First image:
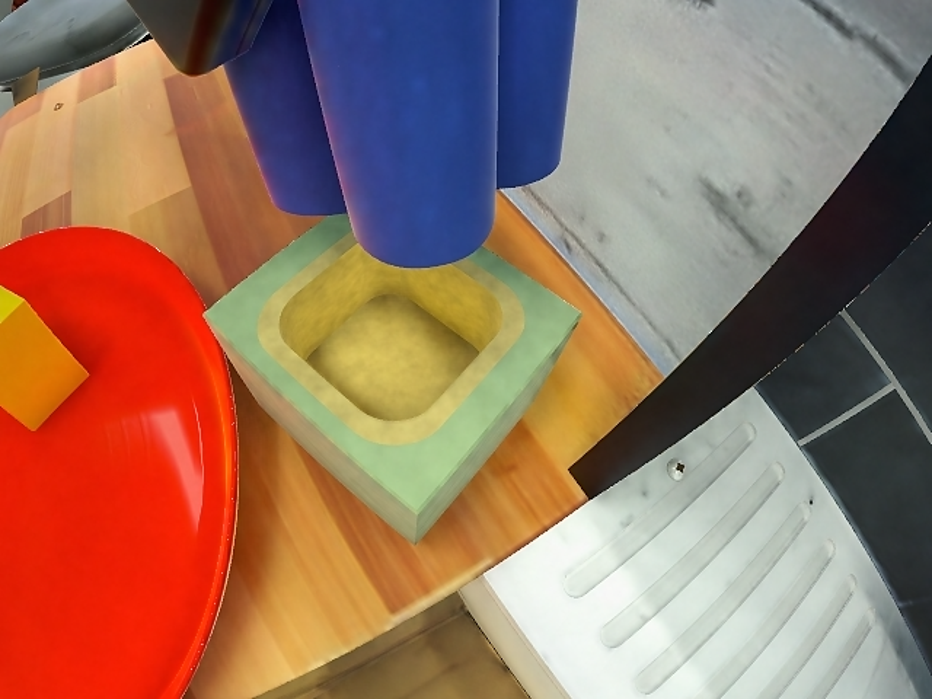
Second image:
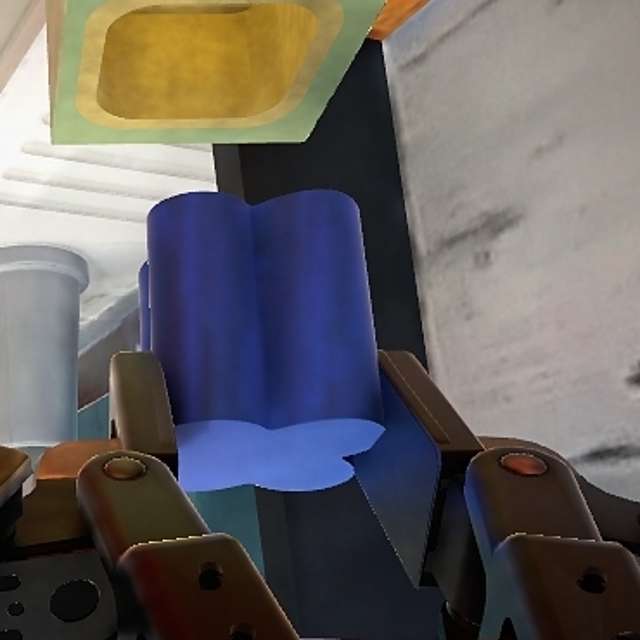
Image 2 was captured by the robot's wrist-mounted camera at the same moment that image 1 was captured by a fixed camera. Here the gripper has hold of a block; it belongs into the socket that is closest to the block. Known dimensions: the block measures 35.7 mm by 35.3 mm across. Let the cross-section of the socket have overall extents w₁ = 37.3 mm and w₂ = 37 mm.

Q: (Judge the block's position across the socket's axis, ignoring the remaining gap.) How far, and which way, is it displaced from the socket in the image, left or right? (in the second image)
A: 4.6 mm right
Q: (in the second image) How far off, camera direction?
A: 1.9 mm too far from the camera.
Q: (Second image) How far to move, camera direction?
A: 1.9 mm toward the camera.
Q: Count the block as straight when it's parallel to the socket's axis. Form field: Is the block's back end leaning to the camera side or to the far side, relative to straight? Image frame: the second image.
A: The back end leans 8.3° to the camera side.
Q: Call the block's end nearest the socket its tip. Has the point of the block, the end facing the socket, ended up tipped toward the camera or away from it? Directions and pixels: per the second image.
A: Away from it
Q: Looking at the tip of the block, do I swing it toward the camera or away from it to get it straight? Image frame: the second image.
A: Toward
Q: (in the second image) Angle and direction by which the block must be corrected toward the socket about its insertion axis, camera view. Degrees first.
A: 3.0° clockwise
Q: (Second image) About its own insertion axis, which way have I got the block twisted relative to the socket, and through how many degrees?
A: Counterclockwise, through 3.0 degrees.
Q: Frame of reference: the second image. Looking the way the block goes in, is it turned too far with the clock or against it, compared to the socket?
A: Against it
